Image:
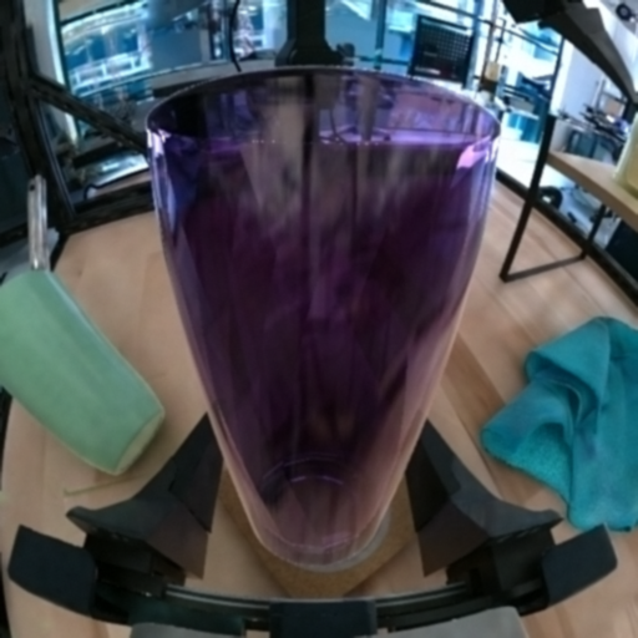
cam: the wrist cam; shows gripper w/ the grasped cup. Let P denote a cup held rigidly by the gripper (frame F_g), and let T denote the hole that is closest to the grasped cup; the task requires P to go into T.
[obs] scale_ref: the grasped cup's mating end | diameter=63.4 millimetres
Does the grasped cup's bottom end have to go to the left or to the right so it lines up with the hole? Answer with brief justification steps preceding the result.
Bottom at (315, 511), hole at (324, 508)
Gap along the axis ≈ 18.6 mm
Pushed straight in, it lands at (314, 516)
Its miss has a component of 10.4 px to the left
Scale that way ≈ 1.87 px/mm
Offset = 10.4 / 1.87 = 5.6 mm
=> right
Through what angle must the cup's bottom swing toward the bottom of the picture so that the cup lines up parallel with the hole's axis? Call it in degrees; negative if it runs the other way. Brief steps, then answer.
Bottom at (315, 511)
50 mm back along its center line: (316, 442)
If it were straight, that would be at (317, 492)
The difference has a component of 54.3 px toward the top of the picture
At about 2.58 px/mm, that's 54.3 / 2.58 = 21.0 mm
Its top leans asin(21.0 / 50) = 25° that way, so its bottom points toward the bottom of the picture
=> -25
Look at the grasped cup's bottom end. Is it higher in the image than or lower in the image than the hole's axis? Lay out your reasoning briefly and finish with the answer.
Bottom at (315, 511), hole at (324, 508)
Gap along the axis ≈ 18.6 mm
Pushed straight in, it lands at (314, 516)
Its miss has a component of 8.0 px toward the bottom of the picture
Scale that way ≈ 1.74 px/mm
Offset = 8.0 / 1.74 = 4.6 mm
=> lower
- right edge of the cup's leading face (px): (378, 509)
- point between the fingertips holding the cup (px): (314, 407)
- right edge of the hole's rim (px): (383, 506)
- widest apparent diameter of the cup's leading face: 127 px
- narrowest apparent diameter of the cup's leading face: 102 px
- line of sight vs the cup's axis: 33°
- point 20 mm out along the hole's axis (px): (326, 502)
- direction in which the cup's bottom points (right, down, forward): [-0.02, 0.92, 0.40]
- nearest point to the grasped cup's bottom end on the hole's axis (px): (326, 502)
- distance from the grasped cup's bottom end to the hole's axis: 7.2 mm
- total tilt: 25°
